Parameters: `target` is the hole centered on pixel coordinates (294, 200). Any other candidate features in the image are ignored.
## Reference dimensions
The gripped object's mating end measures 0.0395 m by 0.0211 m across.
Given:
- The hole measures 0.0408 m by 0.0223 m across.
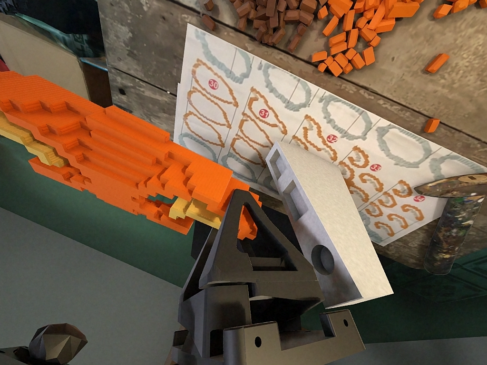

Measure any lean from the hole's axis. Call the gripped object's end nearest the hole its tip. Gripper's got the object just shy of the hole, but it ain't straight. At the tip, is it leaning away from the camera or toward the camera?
Toward
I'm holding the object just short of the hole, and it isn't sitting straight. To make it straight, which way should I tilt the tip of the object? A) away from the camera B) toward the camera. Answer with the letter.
A
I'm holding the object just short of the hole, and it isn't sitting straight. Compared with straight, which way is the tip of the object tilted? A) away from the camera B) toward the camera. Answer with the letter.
B
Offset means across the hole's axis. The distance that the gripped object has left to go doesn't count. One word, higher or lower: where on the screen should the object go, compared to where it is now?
higher
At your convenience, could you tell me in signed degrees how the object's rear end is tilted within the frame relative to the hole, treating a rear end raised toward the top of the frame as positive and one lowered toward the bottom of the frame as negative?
+18°
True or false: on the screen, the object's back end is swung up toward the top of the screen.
True
